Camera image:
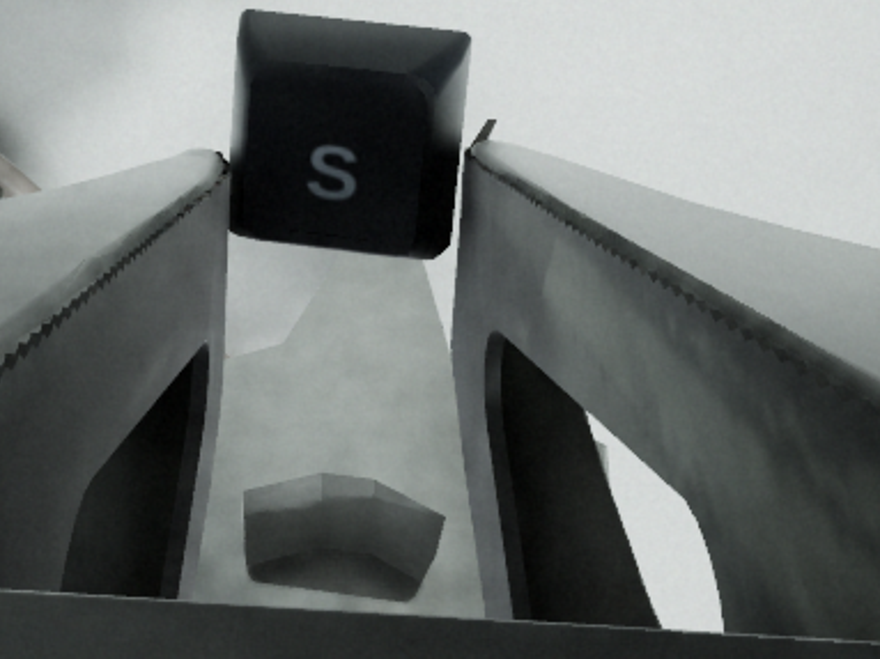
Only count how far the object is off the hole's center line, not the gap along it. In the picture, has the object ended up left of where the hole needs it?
Yes
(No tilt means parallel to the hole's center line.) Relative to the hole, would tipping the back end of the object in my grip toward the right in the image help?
No
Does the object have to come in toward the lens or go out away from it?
out
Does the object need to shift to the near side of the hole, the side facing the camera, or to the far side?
far
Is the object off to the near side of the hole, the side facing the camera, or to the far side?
near
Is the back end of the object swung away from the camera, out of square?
Yes
